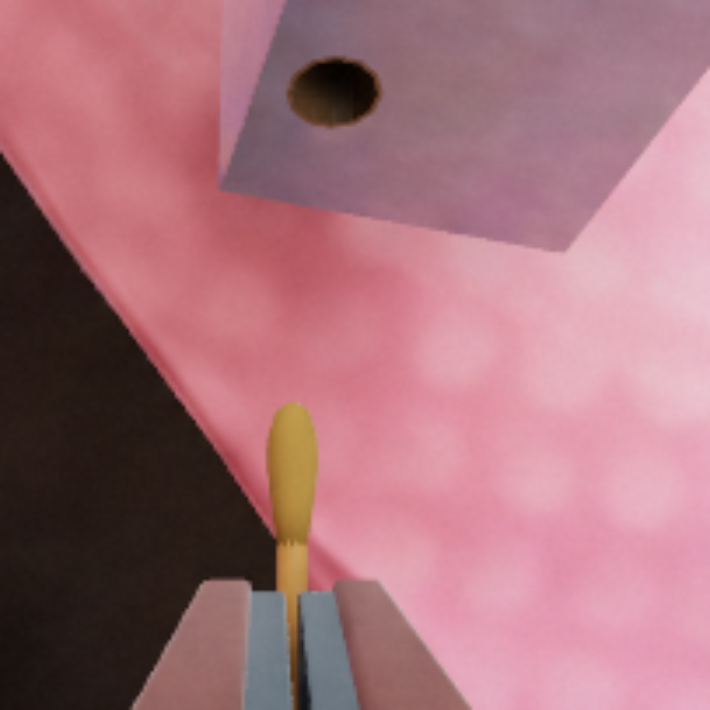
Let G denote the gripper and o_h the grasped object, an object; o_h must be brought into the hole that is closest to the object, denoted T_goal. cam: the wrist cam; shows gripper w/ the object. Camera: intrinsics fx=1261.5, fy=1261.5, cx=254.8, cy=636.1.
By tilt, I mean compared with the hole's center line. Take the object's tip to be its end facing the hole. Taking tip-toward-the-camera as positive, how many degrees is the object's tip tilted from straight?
14.2 degrees
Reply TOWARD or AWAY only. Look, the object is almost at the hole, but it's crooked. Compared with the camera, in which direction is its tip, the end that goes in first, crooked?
TOWARD
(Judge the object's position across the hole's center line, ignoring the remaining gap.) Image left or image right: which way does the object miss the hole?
Image left
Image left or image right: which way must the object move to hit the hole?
Image right
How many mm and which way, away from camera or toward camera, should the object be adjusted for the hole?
3 mm toward the camera.
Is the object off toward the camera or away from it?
away
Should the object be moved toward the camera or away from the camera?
toward the camera
